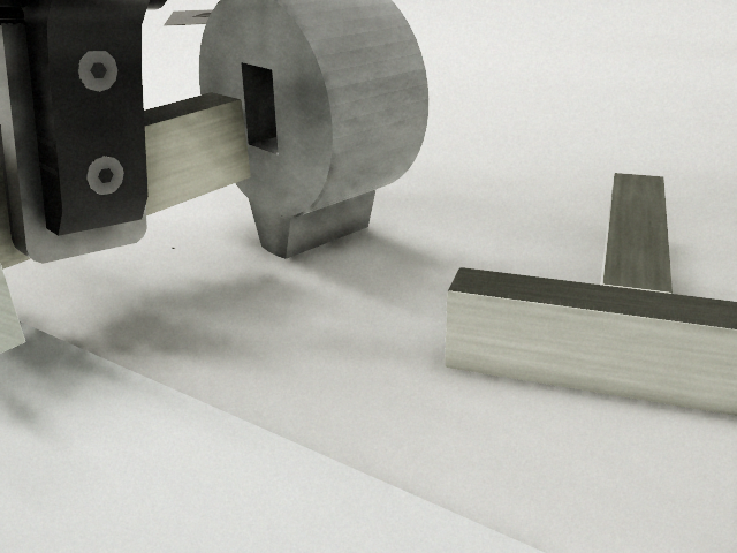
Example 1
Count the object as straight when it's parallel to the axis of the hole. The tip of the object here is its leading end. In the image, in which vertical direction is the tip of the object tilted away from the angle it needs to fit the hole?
Up
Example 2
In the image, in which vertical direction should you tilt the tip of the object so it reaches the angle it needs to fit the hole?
Down
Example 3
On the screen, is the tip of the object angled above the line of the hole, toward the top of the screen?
Yes
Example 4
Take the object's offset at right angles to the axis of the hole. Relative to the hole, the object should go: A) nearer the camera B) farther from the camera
A
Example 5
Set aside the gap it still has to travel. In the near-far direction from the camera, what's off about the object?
It's too far from the camera.
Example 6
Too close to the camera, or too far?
Too far.
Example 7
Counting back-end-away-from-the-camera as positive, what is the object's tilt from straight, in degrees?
-3 degrees
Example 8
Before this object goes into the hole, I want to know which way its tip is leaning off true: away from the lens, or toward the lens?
Away from the lens
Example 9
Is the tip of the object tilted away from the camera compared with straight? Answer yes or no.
yes
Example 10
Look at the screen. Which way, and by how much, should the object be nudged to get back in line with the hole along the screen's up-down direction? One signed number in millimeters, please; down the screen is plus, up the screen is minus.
-4 mm
